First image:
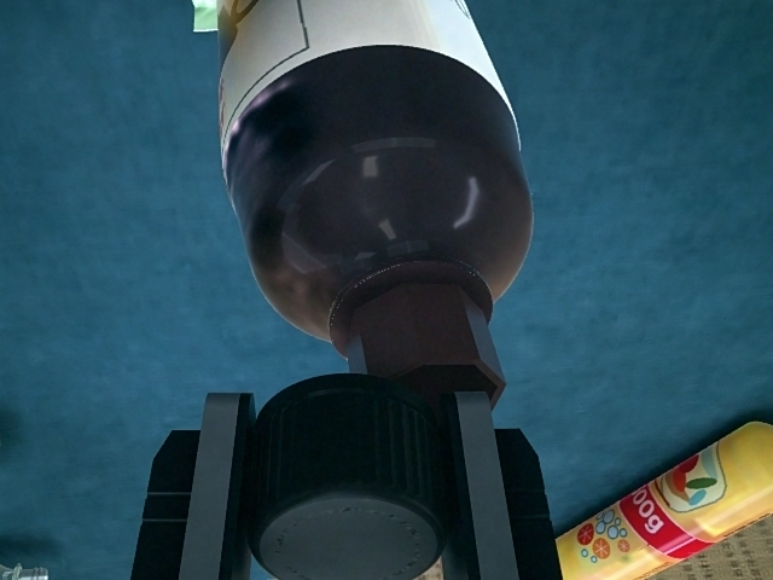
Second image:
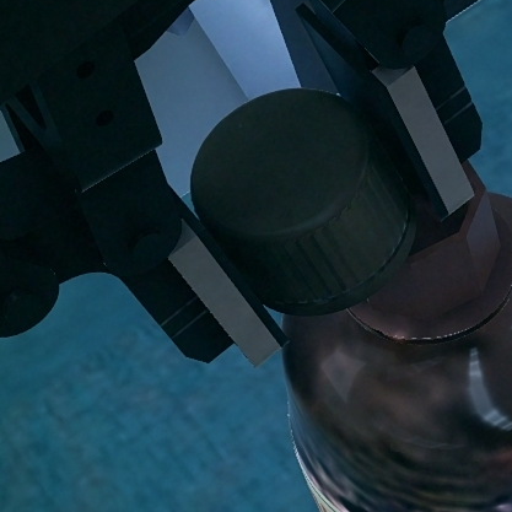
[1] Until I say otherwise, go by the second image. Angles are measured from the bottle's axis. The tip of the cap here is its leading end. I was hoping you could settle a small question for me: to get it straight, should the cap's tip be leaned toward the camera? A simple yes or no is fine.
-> No

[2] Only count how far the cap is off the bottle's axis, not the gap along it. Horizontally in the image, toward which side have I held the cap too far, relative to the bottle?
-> The left.

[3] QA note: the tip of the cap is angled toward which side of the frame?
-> Right

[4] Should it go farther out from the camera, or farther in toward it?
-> Farther out from the camera, 5 mm.

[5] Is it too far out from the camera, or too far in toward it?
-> Too far in toward the camera, 5 mm.
